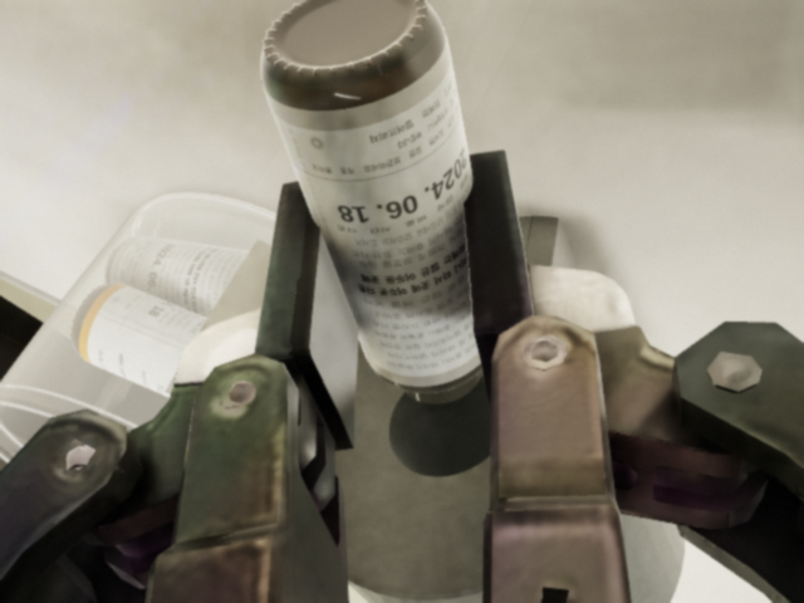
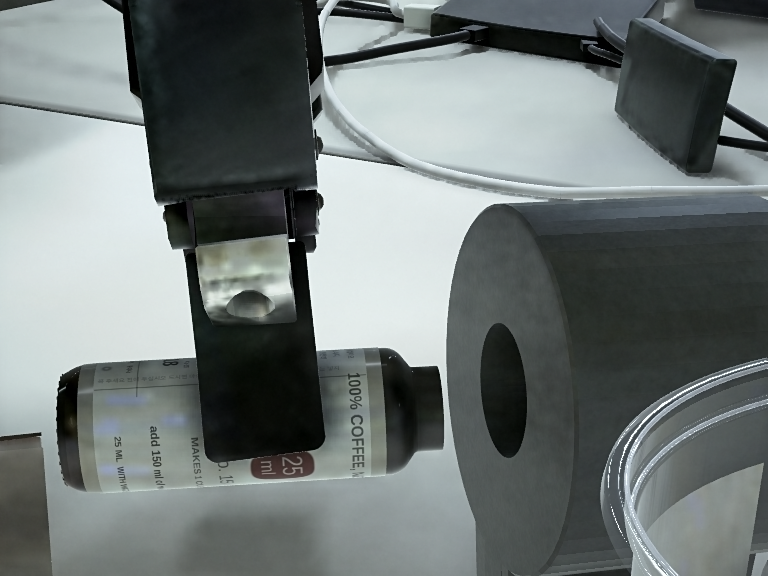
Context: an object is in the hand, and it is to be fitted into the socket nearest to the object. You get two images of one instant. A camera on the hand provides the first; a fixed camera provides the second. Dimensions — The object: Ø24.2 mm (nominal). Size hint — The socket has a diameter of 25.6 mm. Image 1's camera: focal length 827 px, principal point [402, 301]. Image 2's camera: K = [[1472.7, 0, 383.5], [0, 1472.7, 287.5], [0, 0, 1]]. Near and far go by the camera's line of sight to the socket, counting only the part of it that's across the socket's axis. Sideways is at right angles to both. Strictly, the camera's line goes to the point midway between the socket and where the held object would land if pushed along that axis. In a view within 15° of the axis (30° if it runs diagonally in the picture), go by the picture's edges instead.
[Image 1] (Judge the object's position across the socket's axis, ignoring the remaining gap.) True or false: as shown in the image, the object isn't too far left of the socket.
True
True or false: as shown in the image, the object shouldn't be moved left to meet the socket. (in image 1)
False
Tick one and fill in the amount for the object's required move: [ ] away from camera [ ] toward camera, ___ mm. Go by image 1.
Toward camera, 1.1 mm
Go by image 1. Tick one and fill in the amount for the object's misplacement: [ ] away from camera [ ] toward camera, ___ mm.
Away from camera, 1.1 mm
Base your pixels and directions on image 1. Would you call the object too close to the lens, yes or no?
No
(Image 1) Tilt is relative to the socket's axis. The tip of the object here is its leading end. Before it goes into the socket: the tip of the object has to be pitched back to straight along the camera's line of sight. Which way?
Toward the lens
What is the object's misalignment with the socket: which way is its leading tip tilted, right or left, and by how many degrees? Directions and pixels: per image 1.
Left, 10.1 degrees
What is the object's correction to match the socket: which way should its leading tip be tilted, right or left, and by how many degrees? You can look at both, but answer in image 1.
Right, 10.1 degrees
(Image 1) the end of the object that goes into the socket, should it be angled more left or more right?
right
